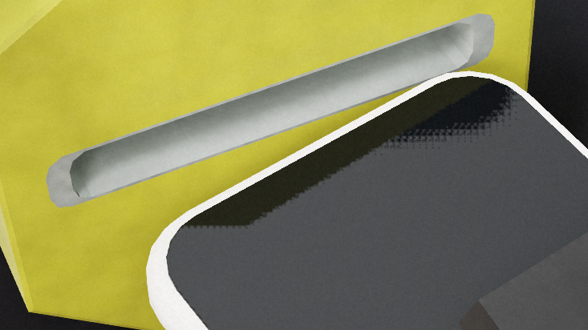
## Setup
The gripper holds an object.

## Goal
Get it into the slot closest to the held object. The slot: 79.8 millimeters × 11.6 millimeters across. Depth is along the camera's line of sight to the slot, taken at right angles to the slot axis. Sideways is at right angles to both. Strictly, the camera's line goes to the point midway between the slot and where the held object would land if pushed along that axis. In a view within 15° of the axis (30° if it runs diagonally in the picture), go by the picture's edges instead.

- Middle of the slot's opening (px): (277, 108)
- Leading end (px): (307, 155)
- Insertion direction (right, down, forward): [-0.37, -0.65, 0.66]
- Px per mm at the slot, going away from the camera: 3.7
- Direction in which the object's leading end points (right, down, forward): [-0.56, -0.66, 0.51]
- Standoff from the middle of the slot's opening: 13.0 mm
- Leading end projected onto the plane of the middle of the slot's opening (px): (277, 110)
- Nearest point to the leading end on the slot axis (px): (308, 154)

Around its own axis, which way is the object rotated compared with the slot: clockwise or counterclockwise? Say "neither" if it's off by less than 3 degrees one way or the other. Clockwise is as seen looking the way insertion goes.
neither

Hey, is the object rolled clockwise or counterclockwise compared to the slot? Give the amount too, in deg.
Clockwise, 1 degree

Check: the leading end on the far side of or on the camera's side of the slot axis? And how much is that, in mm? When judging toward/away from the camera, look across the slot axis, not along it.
Far side, 0.2 mm

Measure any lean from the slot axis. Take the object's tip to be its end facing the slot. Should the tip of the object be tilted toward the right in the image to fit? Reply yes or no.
yes

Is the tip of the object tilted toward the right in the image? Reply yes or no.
no

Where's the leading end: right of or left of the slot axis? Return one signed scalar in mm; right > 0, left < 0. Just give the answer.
-0.3

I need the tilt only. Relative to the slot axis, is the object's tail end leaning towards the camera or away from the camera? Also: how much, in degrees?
Away, 11 degrees

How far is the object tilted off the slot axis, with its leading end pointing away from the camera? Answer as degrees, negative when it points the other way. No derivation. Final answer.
-11
